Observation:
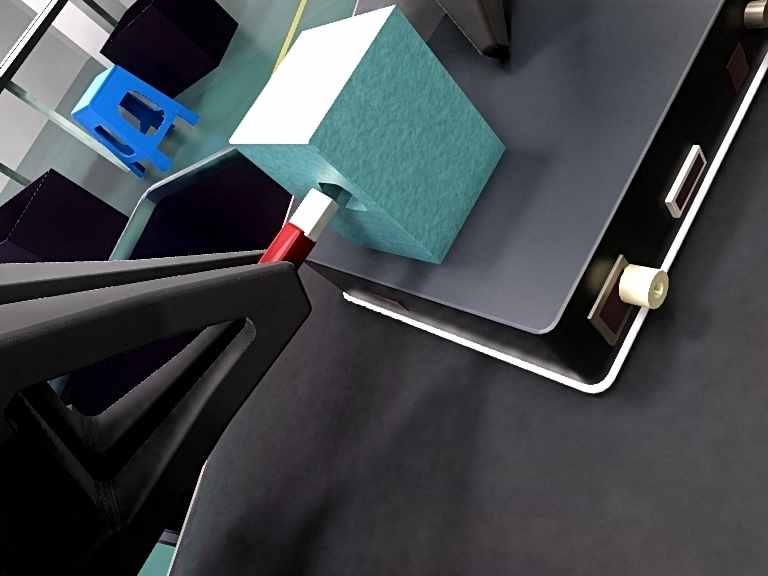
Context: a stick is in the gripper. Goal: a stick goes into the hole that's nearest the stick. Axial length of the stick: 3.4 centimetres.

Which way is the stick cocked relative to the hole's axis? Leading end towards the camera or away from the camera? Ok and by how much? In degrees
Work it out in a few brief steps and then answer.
If it were straight, the stick would be seen about 75° from end-on
It's seen about 85° from end-on
Its back end leans 85 - 75 = 10° away from the camera, so its leading end points towards the camera
Answer: 10° towards
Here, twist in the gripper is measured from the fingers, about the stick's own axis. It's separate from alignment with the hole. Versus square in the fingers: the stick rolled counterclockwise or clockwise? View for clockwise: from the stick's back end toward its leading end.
clockwise
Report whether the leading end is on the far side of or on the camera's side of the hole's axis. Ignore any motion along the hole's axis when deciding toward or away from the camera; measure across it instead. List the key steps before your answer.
Leading end at (326, 196), hole at (342, 196)
Gap along the axis ≈ 1.2 mm
Pushed straight in, it lands at (328, 192)
Its miss has a component of 3.6 px away from the camera
Scale that way ≈ 1.16 px/mm
Offset = 3.6 / 1.16 = 3.1 mm
Answer: far side
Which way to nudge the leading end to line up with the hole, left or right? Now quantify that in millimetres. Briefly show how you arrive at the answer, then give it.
Leading end at (326, 196), hole at (342, 196)
Gap along the axis ≈ 1.2 mm
Pushed straight in, it lands at (328, 192)
Its miss has a component of 13.9 px left
Scale that way ≈ 4.3 px/mm
Offset = 13.9 / 4.3 = 3.2 mm
Answer: 3.2 mm right
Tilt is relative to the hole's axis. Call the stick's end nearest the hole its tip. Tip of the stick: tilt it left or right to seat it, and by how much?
Left by 3°
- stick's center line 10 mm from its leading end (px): (302, 231)
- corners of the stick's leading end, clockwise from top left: (311, 187), (332, 198), (340, 206), (320, 194)
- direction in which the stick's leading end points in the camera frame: [0.56, -0.83, 0.02]
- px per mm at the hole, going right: 4.3
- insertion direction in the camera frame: [0.49, -0.85, 0.18]
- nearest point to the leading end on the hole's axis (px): (339, 201)
